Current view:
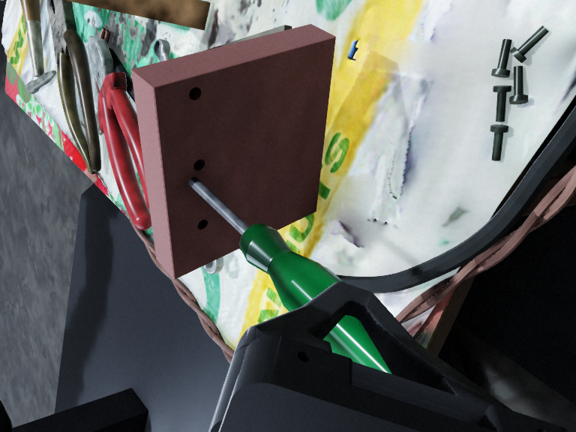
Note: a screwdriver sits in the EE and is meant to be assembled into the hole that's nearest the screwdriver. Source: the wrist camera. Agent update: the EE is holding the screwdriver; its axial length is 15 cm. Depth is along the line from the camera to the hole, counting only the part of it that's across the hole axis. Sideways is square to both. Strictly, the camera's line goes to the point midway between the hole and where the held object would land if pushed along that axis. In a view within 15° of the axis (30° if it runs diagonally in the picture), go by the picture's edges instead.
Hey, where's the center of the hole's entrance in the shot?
(199, 165)

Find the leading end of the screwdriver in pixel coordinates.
(192, 180)

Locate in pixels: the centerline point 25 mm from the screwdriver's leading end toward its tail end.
(221, 207)

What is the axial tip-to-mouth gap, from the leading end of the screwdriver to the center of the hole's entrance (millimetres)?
1.4

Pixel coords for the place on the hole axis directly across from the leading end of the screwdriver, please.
(200, 166)

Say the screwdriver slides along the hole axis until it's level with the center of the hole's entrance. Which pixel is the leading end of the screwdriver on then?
(191, 179)

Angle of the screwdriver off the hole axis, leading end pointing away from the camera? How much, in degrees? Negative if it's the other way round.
1

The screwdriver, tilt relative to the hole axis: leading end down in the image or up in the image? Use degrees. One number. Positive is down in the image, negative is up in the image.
0

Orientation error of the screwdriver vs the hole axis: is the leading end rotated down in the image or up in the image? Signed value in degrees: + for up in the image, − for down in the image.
0

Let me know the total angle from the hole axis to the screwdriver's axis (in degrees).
1
